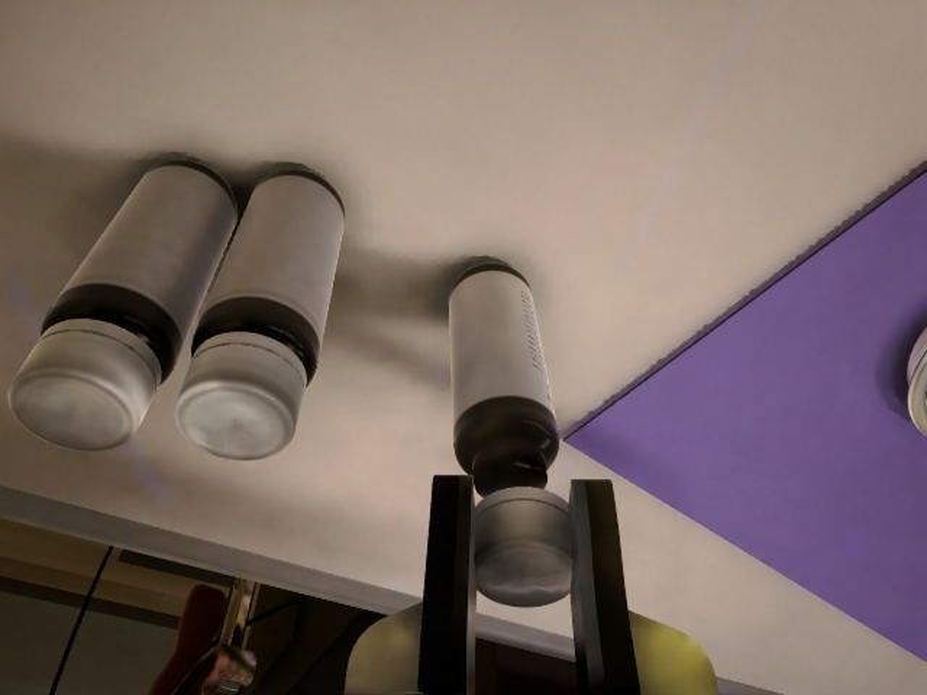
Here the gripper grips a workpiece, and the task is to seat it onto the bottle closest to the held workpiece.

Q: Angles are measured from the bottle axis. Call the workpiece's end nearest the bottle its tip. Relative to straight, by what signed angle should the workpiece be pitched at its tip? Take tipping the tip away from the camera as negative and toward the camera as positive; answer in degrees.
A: +5°
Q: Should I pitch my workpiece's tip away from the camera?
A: No.
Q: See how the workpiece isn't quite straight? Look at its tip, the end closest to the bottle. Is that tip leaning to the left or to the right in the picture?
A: Right
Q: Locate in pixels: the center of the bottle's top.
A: [510, 481]
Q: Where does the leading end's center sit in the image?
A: [522, 521]
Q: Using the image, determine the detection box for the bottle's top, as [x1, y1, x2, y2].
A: [473, 457, 547, 504]
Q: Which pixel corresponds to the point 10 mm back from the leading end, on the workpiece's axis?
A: [524, 562]
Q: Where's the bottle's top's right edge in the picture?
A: [548, 477]
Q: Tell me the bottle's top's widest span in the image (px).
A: 74
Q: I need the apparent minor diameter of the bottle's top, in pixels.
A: 46
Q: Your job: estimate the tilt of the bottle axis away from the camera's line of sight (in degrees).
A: 52
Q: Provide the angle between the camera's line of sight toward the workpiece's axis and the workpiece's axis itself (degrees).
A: 50
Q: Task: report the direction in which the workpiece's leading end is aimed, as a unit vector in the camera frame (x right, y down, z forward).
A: [0.05, -0.59, 0.81]
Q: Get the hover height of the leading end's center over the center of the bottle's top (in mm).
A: 9.8
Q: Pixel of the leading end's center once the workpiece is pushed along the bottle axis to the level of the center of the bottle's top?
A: [518, 482]
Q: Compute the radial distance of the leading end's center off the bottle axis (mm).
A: 1.7
